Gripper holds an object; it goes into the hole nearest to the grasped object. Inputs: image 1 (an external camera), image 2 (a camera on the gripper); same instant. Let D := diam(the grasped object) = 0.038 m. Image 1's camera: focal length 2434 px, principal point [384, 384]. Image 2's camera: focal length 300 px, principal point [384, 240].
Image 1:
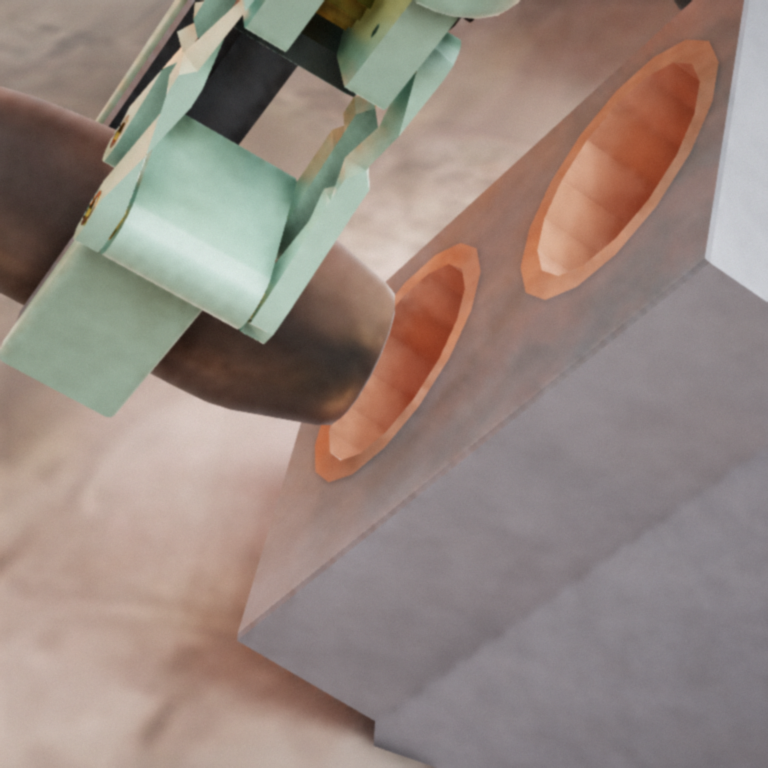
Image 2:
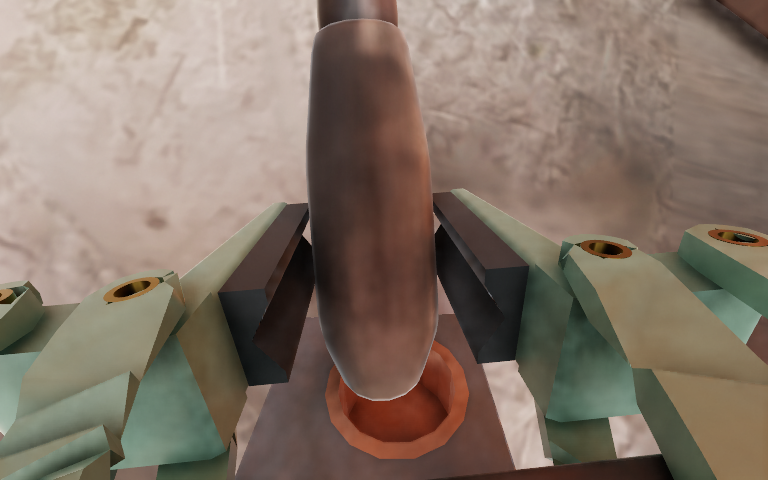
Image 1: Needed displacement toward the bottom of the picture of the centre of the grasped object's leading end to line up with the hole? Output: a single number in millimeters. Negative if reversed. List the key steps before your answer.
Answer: Leading end at [364, 360], hole at [395, 361]
Gap along the axis ≈ 6.1 mm
Pushed straight in, it lands at [391, 377]
Its miss has a component of 15.5 px toward the bottom of the picture
Scale that way ≈ 5.44 px/mm
Offset = 15.5 / 5.44 = 2.8 mm
So: -2.8

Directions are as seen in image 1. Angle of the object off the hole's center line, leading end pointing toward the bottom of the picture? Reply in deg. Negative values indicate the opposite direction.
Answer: -7

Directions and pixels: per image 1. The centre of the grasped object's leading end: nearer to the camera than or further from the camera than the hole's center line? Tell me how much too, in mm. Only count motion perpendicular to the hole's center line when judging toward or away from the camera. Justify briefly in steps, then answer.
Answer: Image 1: leading end at [364, 360], hole at [395, 361]
Image 2: leading end at [382, 371], hole at [396, 381]
Let g be the gap along the axis, d the offset away from image 1's camera, and s the offset downward in image 1
s ≈ 2.9 mm
In image 1 it looks 4.8 mm out along the axis: 0.95 g + 0.3 d = 4.8
In image 2 it looks -4.5 mm across the axis (right is positive): 0.74 d - 0.67 s = -4.5
Solving: g = 6.1 mm, d = -3.5 mm
So: Nearer, 3.5 mm

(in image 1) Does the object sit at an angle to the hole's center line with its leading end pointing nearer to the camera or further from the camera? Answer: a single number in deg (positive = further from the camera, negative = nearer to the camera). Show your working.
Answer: If it were straight, the object would be seen about 73° from end-on
It's seen about 79° from end-on
Its tail end leans 79 - 73 = 6° further from the camera, so its leading end points nearer to the camera
So: -6
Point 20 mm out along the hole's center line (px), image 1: [307, 304]
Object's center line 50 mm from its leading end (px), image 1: [117, 240]
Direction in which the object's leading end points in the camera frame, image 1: [0.88, 0.43, 0.20]
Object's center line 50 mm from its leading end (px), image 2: [373, 238]
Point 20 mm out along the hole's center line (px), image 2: [394, 342]
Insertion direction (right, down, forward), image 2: [0.05, 0.88, 0.47]
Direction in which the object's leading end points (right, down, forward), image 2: [0.06, 0.94, 0.33]
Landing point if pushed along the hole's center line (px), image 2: [383, 382]

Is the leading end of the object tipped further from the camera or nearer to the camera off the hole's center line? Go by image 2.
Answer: Nearer

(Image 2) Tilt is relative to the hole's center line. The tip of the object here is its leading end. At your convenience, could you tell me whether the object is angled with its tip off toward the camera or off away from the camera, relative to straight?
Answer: Toward
